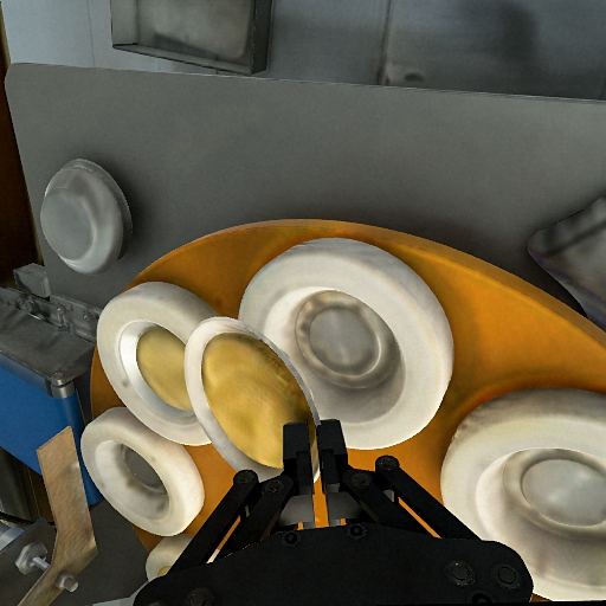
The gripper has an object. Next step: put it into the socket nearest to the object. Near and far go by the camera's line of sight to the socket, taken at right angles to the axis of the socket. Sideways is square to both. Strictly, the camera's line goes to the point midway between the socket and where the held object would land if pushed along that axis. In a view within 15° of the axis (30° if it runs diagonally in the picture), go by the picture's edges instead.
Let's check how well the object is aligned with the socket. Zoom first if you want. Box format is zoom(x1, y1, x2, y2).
zoom(150, 160, 480, 490)
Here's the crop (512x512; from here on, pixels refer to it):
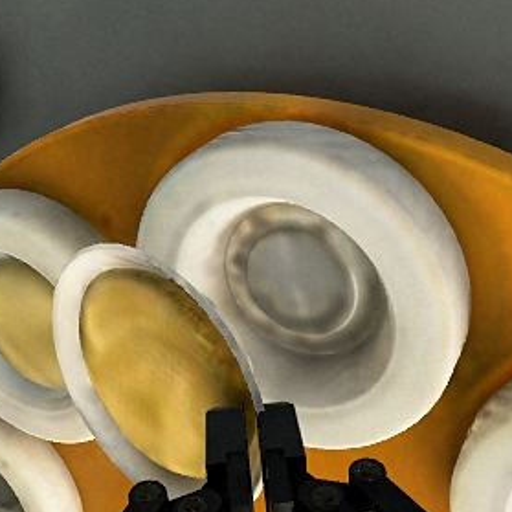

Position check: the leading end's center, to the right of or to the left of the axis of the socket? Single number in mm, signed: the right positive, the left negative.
-9

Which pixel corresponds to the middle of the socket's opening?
[279, 308]

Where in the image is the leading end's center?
[187, 359]

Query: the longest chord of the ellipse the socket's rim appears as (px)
239 px

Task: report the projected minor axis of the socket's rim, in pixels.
181 px

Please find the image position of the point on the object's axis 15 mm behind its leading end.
[146, 386]

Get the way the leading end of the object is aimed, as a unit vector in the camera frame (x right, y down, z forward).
[0.64, -0.33, 0.70]

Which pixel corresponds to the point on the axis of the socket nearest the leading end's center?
[217, 377]

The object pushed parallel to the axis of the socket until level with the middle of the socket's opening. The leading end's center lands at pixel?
[252, 293]

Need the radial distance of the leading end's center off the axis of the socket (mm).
9 mm
